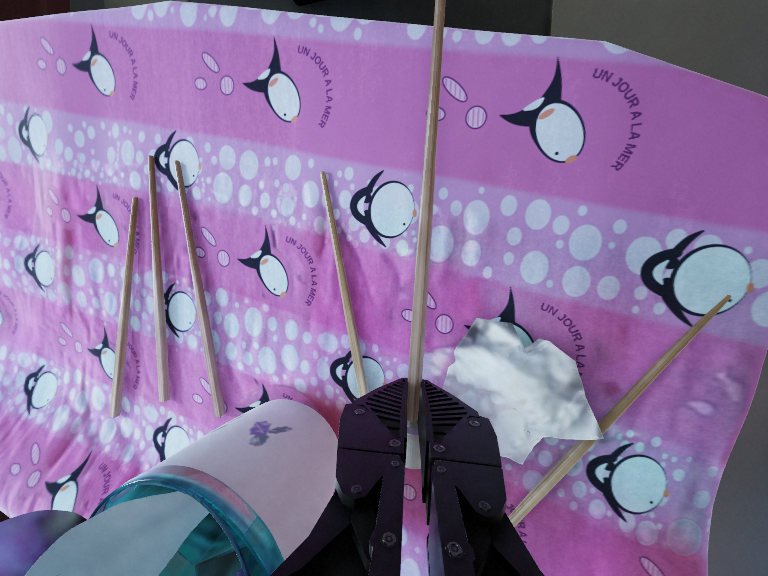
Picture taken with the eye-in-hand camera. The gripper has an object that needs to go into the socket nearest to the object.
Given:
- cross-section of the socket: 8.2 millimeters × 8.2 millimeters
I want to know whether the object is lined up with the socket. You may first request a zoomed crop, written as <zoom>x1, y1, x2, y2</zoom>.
<zoom>360, 370, 460, 470</zoom>
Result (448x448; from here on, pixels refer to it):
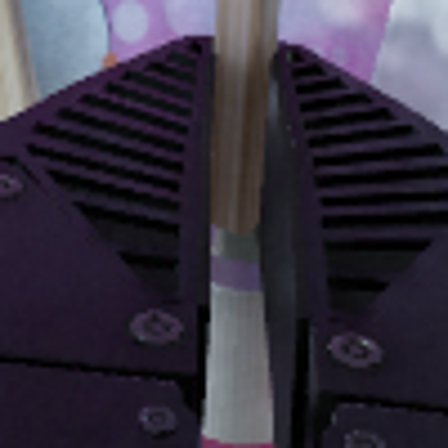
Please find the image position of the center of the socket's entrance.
[244, 243]
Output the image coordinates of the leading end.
[233, 229]
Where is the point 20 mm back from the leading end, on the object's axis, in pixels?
[242, 93]
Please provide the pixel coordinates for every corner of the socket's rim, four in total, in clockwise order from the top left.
[219, 221], [277, 231], [270, 266], [209, 255]
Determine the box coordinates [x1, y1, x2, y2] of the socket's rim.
[209, 221, 277, 266]
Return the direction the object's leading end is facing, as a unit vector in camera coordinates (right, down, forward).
[-0.05, 0.99, 0.15]
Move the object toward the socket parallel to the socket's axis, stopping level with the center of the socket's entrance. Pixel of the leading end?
[232, 249]
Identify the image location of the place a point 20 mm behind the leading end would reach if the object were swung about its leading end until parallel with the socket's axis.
[240, 91]
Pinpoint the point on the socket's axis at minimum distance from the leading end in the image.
[245, 223]
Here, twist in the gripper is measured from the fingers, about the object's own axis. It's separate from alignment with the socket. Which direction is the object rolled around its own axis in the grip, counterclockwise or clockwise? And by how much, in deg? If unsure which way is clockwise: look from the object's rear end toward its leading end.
Hard to tell from this view: somewhere between 36° clockwise and 2° clockwise. I'd look again from closer, or from another side.
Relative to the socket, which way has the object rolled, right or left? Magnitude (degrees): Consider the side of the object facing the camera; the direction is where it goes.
Hard to tell from this view: probably between 43° left and 9° left. A closer look or another angle would help.
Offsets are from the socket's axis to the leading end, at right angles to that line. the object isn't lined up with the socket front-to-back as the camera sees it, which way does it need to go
back, away from the camera
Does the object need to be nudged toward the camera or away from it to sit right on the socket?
Away from it
